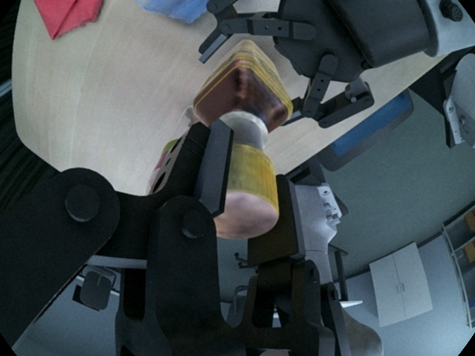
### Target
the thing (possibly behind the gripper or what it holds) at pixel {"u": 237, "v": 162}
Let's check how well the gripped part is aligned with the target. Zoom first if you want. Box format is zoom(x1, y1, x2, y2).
zoom(140, 120, 280, 260)
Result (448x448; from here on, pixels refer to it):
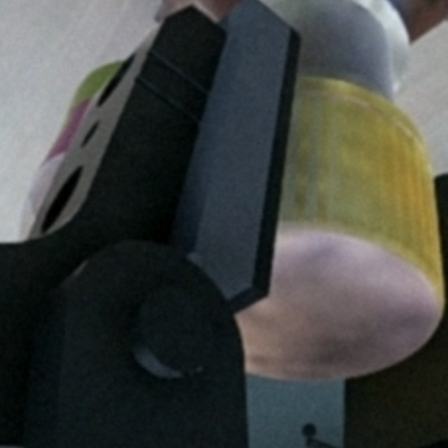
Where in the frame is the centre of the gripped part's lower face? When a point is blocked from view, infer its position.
(307, 175)
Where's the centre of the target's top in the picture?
(311, 134)
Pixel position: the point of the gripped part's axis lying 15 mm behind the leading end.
(301, 267)
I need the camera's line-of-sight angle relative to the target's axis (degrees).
41.7°
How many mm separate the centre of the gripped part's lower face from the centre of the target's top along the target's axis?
12.4 mm
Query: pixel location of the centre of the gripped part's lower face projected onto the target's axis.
(306, 195)
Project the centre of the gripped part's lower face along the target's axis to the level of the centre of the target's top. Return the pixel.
(313, 114)
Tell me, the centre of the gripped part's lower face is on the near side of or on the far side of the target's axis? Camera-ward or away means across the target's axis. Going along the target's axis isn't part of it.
near side
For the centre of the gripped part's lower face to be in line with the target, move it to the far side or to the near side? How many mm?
far side, 4.0 mm
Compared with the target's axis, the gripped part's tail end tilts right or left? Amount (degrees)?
right, 0.9°
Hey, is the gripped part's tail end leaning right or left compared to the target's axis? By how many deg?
right, 0.9°
